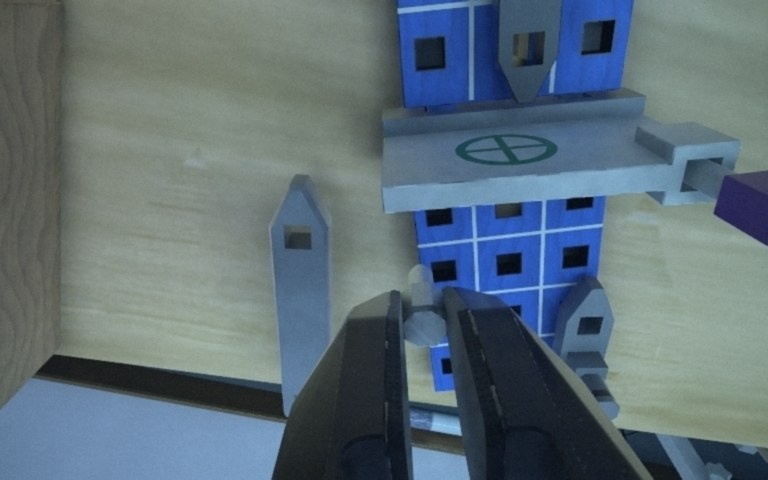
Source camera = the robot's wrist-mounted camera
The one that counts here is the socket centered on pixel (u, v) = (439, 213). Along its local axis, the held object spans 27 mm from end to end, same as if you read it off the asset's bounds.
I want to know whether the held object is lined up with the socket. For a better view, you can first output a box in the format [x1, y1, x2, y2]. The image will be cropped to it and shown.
[310, 160, 510, 360]
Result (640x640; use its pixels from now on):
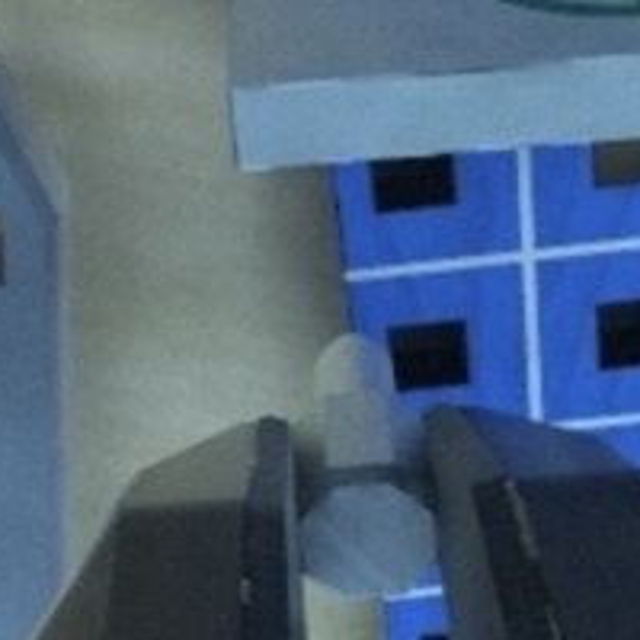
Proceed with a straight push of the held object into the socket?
Not yet. Swing the held object's tail end 5° farther from the camera, pivoting on its leading end. Move the held object 0.8 cm right and 0.3 cm closer to the camera. Then push it straight in.
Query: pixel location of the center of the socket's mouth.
(412, 172)
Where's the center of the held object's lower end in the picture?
(352, 354)
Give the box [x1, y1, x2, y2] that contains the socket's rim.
[369, 131, 455, 212]
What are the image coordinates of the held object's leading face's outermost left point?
(322, 358)
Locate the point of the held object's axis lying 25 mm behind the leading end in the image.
(366, 524)
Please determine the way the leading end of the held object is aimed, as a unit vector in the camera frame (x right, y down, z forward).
[0.04, -0.41, 0.91]
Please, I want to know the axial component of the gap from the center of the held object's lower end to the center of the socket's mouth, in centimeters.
2.6 cm
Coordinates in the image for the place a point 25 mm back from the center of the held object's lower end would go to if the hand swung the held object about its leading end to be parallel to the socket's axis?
(372, 546)
